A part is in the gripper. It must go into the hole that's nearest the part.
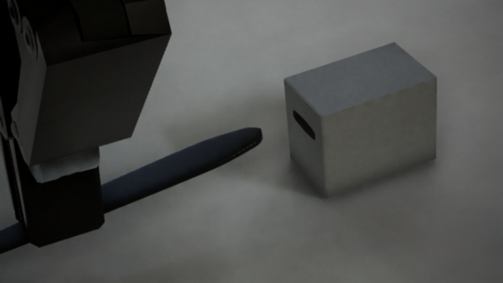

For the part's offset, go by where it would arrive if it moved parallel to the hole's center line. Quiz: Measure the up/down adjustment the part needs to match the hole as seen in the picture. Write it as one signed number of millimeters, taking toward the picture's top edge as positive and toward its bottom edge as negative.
-2.1 mm

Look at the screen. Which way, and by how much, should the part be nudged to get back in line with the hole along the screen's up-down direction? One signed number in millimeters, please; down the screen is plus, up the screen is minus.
+2.1 mm

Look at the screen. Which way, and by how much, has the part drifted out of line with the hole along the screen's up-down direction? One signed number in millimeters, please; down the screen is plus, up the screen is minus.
-2.1 mm

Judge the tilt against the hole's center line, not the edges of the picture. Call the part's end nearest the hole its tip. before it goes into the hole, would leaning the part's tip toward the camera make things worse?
yes

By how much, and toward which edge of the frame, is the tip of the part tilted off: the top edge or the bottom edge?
4° toward the top edge

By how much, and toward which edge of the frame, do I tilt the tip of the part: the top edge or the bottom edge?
4° toward the bottom edge

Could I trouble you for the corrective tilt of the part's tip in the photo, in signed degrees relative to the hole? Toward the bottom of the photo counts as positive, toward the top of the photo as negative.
+4°
